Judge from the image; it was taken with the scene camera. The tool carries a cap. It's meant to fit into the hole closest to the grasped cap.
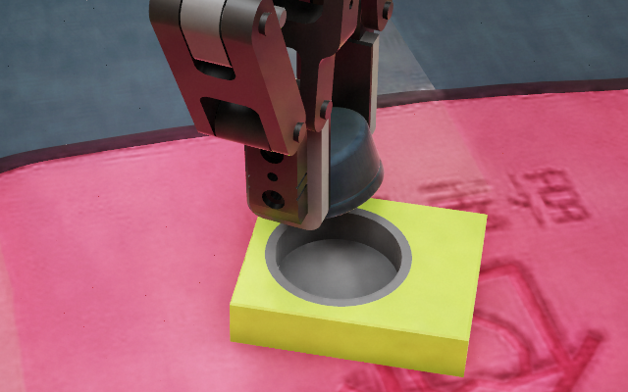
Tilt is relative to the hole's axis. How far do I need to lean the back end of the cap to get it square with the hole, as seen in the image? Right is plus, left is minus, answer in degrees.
18°
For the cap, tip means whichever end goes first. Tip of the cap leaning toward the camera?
Yes
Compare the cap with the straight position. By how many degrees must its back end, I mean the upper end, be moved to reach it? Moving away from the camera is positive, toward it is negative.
-5°
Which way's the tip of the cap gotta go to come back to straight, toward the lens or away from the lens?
Away
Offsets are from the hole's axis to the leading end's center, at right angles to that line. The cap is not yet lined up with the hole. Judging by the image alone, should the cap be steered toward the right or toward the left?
Toward the right
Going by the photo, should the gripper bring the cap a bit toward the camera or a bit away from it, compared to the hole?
A bit toward the camera, 17.2 mm.
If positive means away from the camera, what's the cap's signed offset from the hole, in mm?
+17.2 mm
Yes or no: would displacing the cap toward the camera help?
Yes
